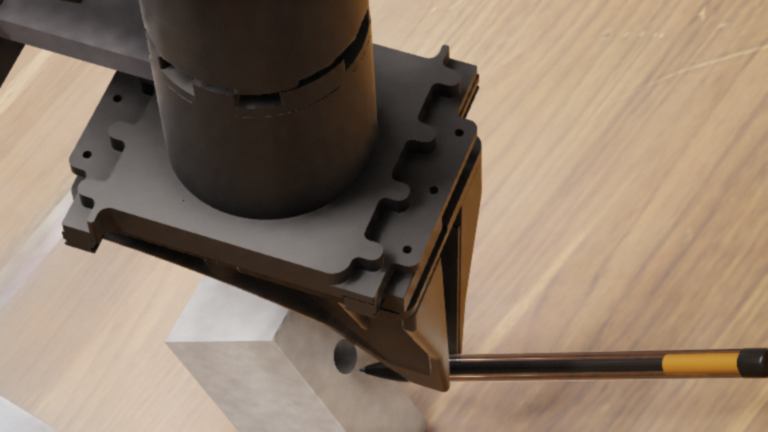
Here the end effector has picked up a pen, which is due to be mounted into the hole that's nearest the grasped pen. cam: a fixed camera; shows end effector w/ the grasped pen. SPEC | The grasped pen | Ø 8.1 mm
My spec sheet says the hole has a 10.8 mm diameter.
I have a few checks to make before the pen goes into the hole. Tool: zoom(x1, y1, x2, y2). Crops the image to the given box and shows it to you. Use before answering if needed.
zoom(320, 310, 430, 420)
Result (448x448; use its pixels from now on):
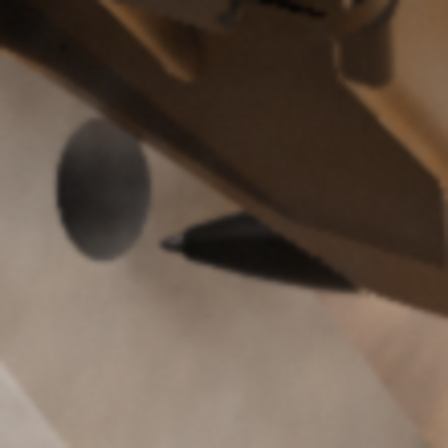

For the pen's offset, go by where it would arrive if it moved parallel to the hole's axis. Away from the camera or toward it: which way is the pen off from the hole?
away

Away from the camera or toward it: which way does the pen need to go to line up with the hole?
toward

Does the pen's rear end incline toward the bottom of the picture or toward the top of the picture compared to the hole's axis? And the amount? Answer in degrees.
Up, 1 degree

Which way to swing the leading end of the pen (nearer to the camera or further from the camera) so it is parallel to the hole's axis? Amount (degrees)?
Further, 1 degree

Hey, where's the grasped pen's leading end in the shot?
[162, 244]

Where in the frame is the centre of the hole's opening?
[103, 189]

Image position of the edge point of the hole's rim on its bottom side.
[103, 262]

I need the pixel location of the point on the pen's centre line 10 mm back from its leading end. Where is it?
[267, 242]

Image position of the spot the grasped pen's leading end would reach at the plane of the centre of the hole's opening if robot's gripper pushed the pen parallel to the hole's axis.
[154, 244]
